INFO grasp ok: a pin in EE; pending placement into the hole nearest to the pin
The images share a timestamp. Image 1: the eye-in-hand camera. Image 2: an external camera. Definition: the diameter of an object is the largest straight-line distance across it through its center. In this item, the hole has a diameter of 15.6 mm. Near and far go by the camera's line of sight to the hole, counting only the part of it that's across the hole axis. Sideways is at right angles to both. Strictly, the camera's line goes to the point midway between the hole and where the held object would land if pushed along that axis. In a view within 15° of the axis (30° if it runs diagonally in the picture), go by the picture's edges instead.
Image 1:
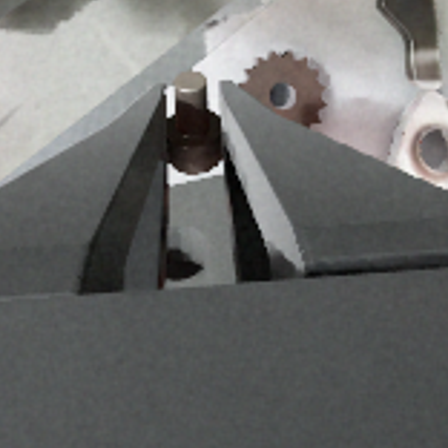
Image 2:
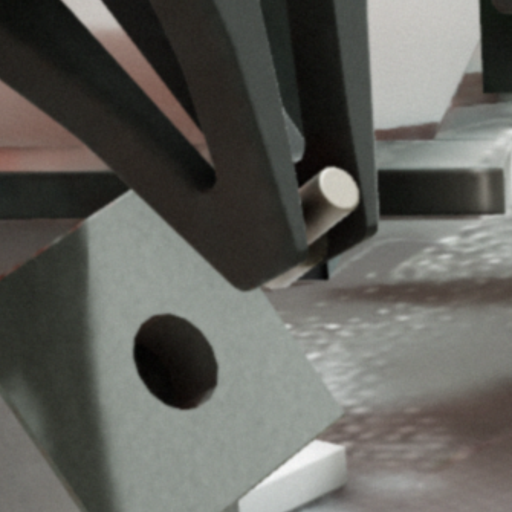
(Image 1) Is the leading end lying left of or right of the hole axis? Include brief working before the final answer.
Leading end at (195, 153), hole at (178, 251)
Gap along the axis ≈ 35.0 mm
Pushed straight in, it lands at (203, 274)
Its miss has a component of 22.6 px right
Scale that way ≈ 4.1 px/mm
Offset = 22.6 / 4.1 = 5.5 mm
Answer: Right
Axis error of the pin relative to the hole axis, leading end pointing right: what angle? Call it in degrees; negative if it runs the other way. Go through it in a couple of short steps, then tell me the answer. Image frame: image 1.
Leading end at (195, 153)
10 mm back along its center line: (192, 117)
If it were straight, that would be at (192, 114)
The difference has a component of 0.3 px left
At about 4.66 px/mm, that's 0.3 / 4.66 = 0.1 mm
Its back end leans asin(0.1 / 10) = 1° that way, so its leading end points right
Answer: 1
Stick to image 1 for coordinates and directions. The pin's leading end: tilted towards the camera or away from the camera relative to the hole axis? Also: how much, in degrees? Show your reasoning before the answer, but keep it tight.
Leading end at (195, 153)
10 mm back along its center line: (192, 117)
If it were straight, that would be at (192, 114)
The difference has a component of 2.3 px towards the camera
At about 2.95 px/mm, that's 2.3 / 2.95 = 0.8 mm
Its back end leans asin(0.8 / 10) = 5° that way, so its leading end points away from the camera
Answer: 5° away
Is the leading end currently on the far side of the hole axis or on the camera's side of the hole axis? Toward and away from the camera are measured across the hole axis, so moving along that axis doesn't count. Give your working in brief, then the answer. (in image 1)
Image 1: leading end at (195, 153), hole at (178, 251)
Image 2: leading end at (263, 249), hole at (176, 361)
Let g be the gap along the axis, d the offset away from image 1's camera, and s the offset to the right in image 1
s ≈ 5.5 mm
In image 1 it looks 18.2 mm out along the axis: 0.67 g + 0.74 d - 0.02 s = 18.2
In image 2 it looks -7.4 mm across the axis (down is positive): 1.0 d - 0.08 s = -7.4
Solving: g = 35.0 mm, d = -7.0 mm
Answer: Camera's side
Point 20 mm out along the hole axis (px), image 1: (173, 187)
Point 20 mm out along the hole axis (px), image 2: (251, 316)
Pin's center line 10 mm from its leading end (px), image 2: (301, 218)
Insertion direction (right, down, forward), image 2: [-0.63, 0.33, 0.70]
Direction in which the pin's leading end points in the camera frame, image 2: [-0.59, 0.40, 0.70]
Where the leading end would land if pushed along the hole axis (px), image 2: (129, 332)
